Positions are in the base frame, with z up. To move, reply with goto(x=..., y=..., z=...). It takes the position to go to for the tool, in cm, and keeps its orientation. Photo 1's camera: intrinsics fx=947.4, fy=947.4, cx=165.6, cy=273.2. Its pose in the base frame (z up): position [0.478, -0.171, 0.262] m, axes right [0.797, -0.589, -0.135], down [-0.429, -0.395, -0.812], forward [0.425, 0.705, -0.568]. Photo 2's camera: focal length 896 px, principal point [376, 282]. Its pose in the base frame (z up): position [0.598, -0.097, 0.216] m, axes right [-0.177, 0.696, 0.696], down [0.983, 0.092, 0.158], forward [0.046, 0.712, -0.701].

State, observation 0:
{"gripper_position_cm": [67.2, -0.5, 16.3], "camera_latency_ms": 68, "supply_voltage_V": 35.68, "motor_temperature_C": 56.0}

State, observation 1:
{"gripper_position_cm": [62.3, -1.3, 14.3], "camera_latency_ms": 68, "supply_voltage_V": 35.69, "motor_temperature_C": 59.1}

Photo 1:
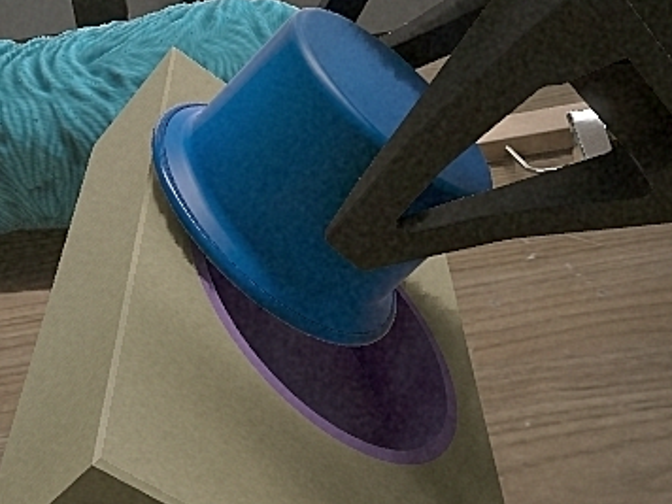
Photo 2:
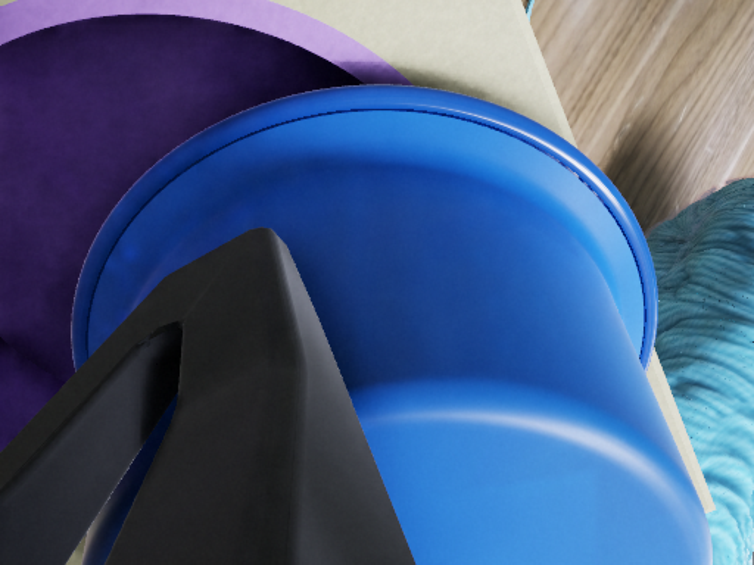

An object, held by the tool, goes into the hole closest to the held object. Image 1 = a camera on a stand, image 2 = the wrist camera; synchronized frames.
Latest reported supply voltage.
35.69 V
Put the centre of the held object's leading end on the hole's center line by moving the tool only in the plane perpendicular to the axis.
goto(x=62.3, y=-3.6, z=12.8)
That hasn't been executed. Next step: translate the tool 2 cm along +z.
goto(x=62.3, y=-1.3, z=16.3)
